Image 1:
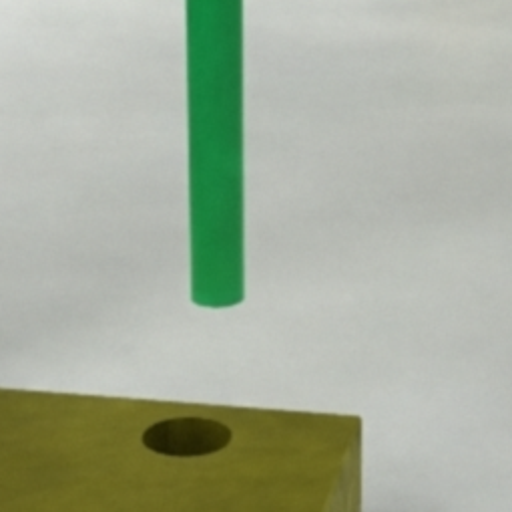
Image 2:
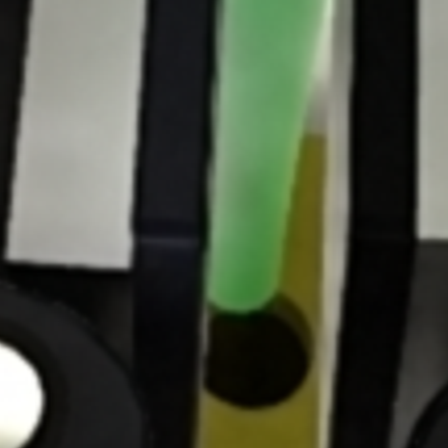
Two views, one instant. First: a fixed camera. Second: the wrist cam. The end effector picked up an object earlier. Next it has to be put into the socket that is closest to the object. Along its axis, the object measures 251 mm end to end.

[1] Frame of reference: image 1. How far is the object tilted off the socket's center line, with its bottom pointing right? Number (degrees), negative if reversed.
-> 0

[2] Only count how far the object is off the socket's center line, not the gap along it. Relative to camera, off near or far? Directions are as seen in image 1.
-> Far

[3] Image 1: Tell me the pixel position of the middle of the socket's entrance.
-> (186, 436)

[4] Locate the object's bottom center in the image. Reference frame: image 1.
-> (217, 297)

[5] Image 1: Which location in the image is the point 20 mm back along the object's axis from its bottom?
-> (215, 157)

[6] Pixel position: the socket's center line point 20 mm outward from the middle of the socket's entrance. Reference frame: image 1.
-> (184, 303)

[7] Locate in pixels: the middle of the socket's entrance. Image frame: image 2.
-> (250, 346)

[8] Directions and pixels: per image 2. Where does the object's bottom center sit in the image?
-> (238, 272)

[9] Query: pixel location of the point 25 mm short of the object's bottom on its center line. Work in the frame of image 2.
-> (244, 231)

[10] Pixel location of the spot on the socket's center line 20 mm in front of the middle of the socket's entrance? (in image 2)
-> (253, 320)

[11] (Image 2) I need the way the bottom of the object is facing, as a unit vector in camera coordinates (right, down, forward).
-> [0.06, 0.37, 0.93]

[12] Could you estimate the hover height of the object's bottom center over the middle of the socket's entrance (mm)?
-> 20

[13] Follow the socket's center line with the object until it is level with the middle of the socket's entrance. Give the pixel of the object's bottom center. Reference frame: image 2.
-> (236, 301)

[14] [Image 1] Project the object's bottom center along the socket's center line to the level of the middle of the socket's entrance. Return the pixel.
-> (219, 432)

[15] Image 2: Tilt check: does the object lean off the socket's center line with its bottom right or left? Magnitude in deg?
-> 1 degree left

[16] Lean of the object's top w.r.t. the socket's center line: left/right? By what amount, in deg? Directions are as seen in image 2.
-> 1 degree right
